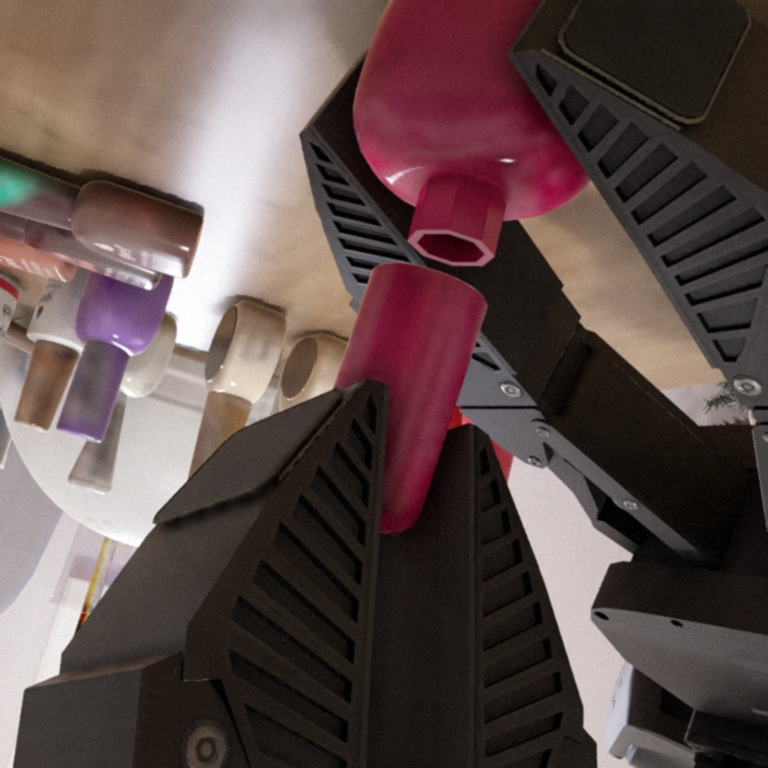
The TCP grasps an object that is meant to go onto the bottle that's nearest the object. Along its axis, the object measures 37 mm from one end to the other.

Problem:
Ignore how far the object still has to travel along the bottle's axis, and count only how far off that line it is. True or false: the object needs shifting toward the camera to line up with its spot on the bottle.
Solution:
False
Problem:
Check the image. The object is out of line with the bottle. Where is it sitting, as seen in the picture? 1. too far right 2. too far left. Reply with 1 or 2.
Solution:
2
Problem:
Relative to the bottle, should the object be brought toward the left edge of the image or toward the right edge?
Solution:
It should be brought toward the right edge.
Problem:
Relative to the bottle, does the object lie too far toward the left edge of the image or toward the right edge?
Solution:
It lies too far toward the left edge.
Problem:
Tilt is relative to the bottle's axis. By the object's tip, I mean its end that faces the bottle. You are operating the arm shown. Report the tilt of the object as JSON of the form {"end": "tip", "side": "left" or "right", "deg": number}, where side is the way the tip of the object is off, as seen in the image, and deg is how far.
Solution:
{"end": "tip", "side": "right", "deg": 4.1}
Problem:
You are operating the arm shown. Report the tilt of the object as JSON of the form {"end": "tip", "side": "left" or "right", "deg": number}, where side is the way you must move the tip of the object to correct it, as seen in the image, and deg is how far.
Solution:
{"end": "tip", "side": "left", "deg": 4.1}
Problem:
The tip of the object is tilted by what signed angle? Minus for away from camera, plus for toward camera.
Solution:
+4.1°
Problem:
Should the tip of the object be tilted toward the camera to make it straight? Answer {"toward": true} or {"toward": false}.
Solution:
{"toward": false}
